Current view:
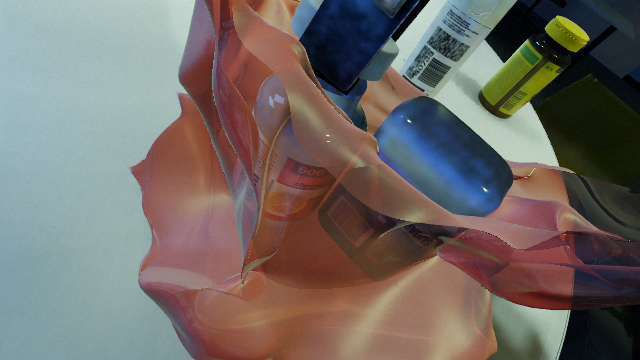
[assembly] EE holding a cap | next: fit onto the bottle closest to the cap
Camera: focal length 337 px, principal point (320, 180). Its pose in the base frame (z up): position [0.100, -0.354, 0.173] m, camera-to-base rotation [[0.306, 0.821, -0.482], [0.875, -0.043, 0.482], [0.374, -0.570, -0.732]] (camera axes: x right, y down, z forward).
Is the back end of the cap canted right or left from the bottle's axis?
Right

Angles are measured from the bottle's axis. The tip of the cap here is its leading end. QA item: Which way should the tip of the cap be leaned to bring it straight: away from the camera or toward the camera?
The tip should be leaned 11° away from the camera.

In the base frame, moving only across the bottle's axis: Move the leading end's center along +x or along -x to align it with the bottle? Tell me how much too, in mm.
-x, 6.4 mm

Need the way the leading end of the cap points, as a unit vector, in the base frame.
[0.13, -0.17, -0.98]

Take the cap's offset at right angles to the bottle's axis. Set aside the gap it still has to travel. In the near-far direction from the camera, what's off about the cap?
It's too near the camera.

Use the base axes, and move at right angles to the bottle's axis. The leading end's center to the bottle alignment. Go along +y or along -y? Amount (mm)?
+y, 8.2 mm

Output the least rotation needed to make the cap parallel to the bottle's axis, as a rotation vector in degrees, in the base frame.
[10, 7, 0]

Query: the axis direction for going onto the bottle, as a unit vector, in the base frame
[0.00, 0.00, -1.00]
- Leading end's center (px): (338, 48)
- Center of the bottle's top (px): (335, 71)
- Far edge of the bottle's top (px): (342, 55)
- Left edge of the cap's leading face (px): (292, 19)
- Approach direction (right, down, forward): [-0.37, 0.57, 0.73]
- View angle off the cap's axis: 74°
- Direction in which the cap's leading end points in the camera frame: [-0.47, 0.67, 0.58]
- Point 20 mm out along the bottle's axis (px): (356, 29)
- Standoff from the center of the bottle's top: 15.0 mm
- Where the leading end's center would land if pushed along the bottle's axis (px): (323, 79)
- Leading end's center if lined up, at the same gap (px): (350, 41)
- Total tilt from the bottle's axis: 12°
